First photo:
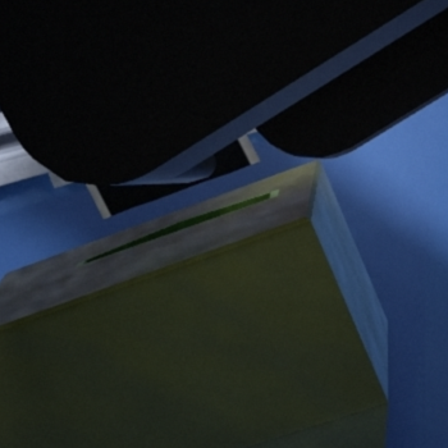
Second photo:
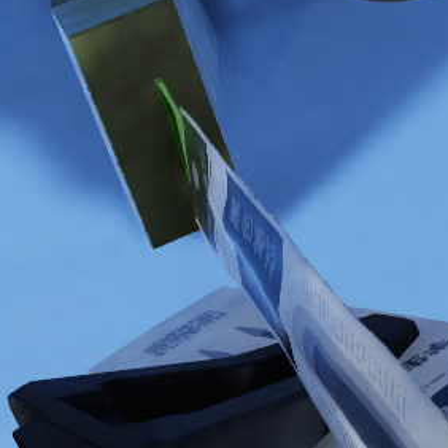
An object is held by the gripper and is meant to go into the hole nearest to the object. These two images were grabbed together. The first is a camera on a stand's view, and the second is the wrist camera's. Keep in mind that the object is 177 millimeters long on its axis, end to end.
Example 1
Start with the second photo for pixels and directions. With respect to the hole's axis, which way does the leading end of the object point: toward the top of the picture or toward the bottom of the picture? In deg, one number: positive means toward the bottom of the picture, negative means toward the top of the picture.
3
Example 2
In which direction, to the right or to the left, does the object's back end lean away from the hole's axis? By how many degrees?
left, 1 degree
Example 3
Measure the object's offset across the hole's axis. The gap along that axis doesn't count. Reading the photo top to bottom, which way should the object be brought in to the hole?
Toward the top
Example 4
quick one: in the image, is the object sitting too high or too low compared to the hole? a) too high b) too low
b
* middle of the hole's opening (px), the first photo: (176, 227)
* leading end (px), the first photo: (179, 190)
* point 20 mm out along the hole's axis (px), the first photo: (116, 95)
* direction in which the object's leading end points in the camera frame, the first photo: [0.43, 0.88, 0.22]
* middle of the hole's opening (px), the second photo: (185, 141)
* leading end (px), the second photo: (188, 164)
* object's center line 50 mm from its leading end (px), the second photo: (247, 245)
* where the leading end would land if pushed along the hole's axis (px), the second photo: (182, 156)
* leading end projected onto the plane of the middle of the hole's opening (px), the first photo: (194, 224)
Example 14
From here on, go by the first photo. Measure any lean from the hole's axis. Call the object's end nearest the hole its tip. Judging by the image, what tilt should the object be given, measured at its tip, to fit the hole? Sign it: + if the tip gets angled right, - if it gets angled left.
-3°
